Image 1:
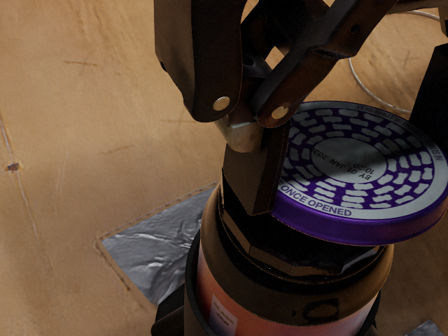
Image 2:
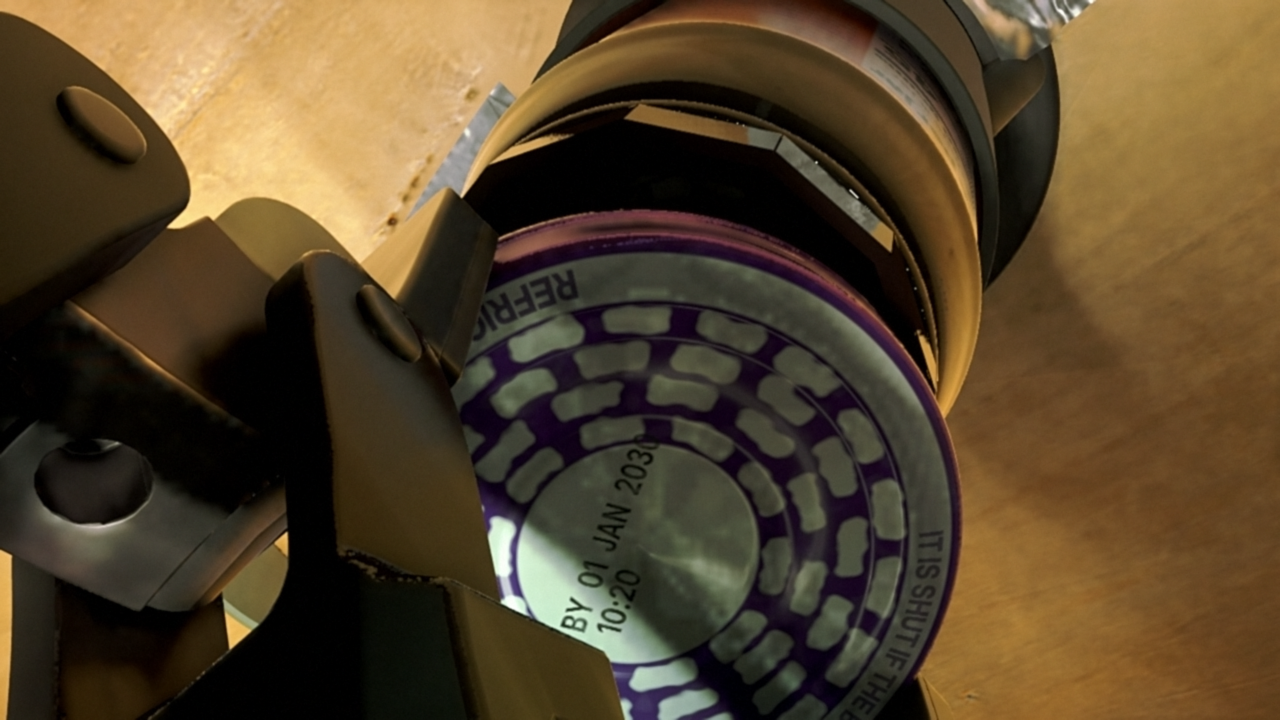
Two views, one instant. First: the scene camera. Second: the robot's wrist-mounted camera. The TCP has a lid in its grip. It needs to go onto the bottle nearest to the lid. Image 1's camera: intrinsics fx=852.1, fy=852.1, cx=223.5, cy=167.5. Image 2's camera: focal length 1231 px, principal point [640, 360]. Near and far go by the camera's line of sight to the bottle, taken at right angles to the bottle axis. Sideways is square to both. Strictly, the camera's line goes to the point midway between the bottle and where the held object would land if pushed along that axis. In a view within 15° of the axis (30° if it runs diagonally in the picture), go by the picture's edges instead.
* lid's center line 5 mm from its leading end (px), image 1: [347, 164]
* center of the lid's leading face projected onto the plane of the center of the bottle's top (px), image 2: [654, 473]
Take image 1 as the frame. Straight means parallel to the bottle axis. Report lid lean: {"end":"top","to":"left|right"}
{"end":"top","to":"left"}
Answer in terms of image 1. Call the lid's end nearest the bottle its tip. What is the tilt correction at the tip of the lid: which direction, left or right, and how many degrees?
Left, 5°
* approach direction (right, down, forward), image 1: [-0.07, 0.54, 0.84]
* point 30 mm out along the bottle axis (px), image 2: [579, 531]
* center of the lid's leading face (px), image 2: [631, 525]
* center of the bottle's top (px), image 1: [309, 187]
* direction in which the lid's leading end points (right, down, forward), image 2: [-0.12, -0.31, 0.94]
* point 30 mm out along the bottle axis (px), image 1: [324, 136]
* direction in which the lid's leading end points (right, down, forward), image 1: [-0.08, 0.80, 0.60]
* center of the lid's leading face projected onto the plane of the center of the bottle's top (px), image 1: [338, 195]
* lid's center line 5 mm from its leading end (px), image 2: [637, 547]
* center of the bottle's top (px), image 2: [651, 392]
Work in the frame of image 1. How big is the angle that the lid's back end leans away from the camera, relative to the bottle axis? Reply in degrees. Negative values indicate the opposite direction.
+20
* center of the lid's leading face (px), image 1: [345, 177]
